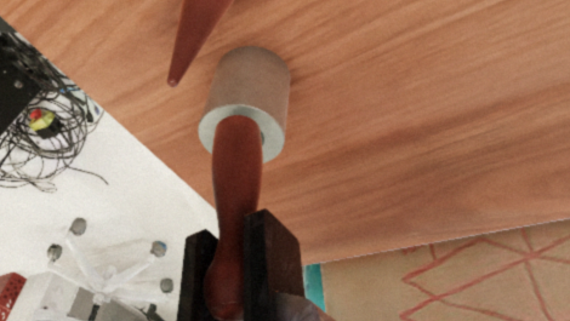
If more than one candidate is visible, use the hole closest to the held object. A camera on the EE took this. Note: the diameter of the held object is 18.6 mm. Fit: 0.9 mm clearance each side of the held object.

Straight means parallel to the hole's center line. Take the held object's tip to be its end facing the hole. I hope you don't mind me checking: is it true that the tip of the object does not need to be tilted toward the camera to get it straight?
No

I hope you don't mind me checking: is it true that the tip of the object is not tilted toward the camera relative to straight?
Yes

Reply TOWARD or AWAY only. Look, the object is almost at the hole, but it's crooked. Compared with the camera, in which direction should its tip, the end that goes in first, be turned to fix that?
TOWARD

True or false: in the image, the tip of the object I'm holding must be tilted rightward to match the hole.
True

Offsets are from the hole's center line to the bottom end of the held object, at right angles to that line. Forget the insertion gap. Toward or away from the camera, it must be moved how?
Away from the camera

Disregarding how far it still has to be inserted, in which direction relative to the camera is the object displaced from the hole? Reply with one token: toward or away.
toward

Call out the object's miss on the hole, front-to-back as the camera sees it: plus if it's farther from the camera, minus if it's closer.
-12 mm
